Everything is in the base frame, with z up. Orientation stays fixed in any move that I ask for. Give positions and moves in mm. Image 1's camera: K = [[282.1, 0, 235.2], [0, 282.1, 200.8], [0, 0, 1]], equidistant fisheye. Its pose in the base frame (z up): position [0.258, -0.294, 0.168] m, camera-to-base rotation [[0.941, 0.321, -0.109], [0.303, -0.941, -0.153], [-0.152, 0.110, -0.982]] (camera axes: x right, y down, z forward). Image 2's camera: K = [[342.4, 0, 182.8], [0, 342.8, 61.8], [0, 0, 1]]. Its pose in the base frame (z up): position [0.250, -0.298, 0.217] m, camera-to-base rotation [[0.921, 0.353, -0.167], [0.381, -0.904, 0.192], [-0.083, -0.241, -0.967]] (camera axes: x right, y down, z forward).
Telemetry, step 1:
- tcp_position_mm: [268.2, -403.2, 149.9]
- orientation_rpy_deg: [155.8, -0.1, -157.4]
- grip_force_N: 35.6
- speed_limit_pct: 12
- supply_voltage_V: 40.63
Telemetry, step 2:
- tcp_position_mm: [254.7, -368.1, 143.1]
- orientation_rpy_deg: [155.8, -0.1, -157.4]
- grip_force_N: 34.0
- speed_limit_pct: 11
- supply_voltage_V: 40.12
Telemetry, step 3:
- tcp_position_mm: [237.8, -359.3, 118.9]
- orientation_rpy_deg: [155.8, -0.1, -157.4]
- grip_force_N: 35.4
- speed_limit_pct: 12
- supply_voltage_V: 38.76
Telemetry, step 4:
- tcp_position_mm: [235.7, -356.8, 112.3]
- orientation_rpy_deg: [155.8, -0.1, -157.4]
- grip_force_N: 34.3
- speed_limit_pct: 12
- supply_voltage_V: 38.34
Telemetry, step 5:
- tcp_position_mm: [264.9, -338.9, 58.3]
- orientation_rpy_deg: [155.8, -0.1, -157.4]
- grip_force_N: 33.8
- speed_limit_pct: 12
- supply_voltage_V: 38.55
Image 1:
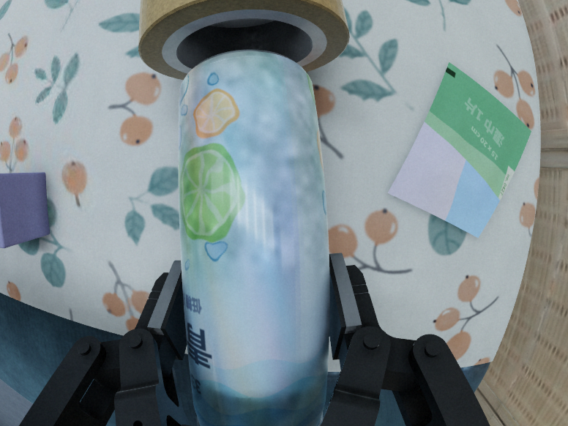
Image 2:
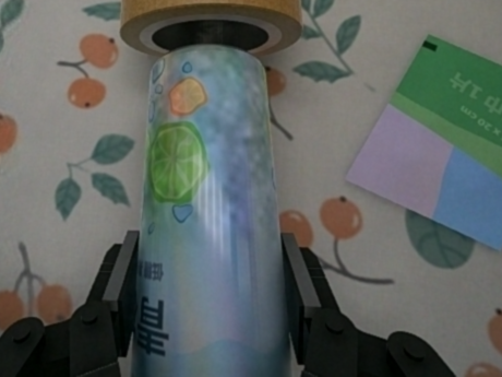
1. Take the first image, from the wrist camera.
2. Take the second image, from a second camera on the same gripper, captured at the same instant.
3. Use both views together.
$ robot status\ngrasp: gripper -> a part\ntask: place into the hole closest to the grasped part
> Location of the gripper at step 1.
[268.2, -403.2, 149.9]
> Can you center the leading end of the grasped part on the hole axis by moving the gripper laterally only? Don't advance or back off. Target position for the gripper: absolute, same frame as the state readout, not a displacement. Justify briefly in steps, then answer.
Now at [264.9, -338.9, 58.3]
Move by [1.1, 0.5, 4.5]
x: 264.9 + 1.1 = 266.0
y: -338.9 + 0.5 = -338.4
z: 58.3 + 4.5 = 62.8
Final answer: [266.0, -338.4, 62.8]
